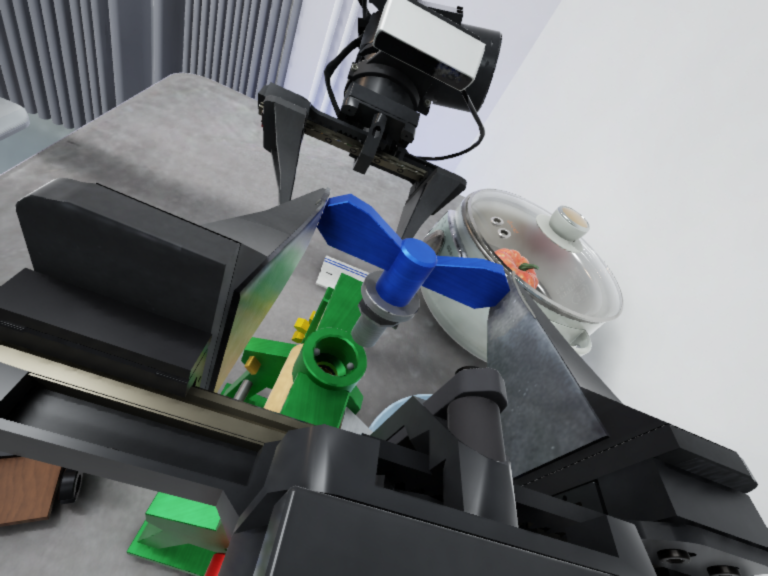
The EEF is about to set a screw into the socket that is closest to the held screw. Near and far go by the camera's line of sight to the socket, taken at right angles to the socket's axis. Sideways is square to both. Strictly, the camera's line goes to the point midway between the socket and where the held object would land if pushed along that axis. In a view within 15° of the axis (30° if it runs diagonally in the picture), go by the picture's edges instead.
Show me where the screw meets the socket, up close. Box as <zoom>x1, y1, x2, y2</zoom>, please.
<zoom>250, 300, 420, 470</zoom>
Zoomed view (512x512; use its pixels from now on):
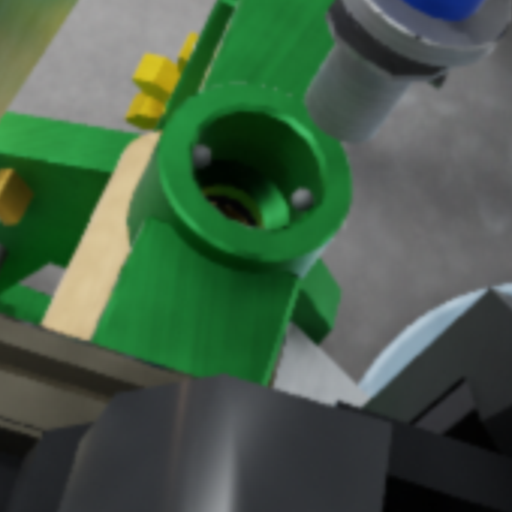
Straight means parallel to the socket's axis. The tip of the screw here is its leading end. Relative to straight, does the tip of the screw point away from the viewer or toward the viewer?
toward
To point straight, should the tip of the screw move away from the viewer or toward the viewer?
away
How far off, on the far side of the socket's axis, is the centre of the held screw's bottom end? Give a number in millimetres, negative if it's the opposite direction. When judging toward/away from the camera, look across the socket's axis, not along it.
+7.1
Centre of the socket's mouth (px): (259, 164)
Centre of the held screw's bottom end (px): (339, 115)
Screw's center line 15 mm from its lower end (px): (381, 50)
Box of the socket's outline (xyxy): [192, 107, 323, 226]
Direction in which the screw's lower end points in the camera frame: [-0.42, 0.67, 0.61]
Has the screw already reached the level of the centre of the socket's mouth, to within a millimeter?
No
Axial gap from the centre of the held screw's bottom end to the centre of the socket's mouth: 10.8 mm
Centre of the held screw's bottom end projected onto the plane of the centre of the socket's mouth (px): (313, 153)
